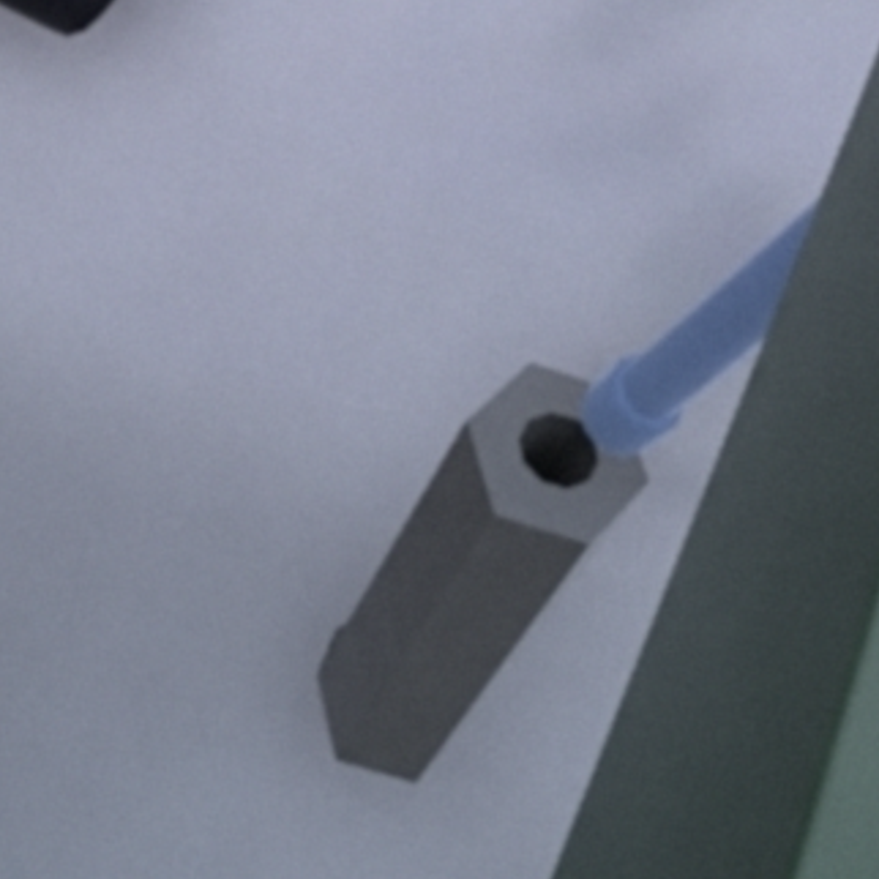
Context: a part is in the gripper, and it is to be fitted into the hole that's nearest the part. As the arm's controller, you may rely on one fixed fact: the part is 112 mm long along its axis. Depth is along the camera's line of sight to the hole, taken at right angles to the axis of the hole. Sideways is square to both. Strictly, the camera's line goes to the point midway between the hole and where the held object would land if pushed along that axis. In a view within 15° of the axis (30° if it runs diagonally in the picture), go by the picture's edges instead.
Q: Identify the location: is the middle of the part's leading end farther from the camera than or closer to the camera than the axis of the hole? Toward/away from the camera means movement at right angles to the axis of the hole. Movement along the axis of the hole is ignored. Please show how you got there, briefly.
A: Leading end at (615, 420), hole at (558, 450)
Gap along the axis ≈ 16.7 mm
Pushed straight in, it lands at (558, 504)
Its miss has a component of 43.6 px closer to the camera
Scale that way ≈ 9.42 px/mm
Offset = 43.6 / 9.42 = 4.6 mm
So: Closer
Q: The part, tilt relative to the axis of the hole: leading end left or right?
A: Left
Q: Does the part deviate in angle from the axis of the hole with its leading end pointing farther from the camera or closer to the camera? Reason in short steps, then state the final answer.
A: If it were straight, the part would be seen about 34° from end-on
It's seen about 29° from end-on
Its tail end leans 34 - 29 = 5° closer to the camera, so its leading end points farther from the camera
So: Farther
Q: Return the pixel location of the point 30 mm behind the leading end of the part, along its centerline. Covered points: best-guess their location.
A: (759, 297)
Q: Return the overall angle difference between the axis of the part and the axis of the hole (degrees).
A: 9°
